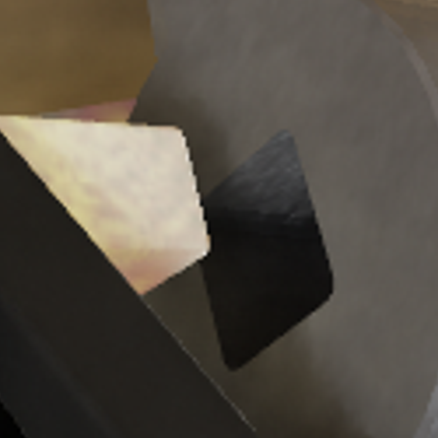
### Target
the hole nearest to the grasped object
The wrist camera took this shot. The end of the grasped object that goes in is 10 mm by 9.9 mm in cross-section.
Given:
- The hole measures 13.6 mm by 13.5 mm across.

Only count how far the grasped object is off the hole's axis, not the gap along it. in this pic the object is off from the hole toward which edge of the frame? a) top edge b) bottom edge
a
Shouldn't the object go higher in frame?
No
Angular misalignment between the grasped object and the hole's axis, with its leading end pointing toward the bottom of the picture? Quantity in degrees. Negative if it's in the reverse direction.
-4
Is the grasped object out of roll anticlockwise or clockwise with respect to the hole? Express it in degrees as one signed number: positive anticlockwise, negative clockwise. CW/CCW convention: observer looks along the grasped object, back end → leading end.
-4
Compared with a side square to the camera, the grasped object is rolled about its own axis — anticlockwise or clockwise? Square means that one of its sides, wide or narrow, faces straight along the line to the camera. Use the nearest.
Anticlockwise
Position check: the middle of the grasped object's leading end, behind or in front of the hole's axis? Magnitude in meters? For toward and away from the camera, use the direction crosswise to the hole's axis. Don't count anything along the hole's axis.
Behind, 0.0017 m
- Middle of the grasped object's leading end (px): (170, 212)
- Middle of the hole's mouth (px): (258, 250)
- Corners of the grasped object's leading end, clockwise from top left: (126, 173), (186, 123), (217, 254), (153, 299)
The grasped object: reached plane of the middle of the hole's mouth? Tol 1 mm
No
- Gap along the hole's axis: 0.0070 m
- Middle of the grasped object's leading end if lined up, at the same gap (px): (181, 242)
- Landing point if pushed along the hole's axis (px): (245, 220)
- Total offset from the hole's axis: 0.0027 m
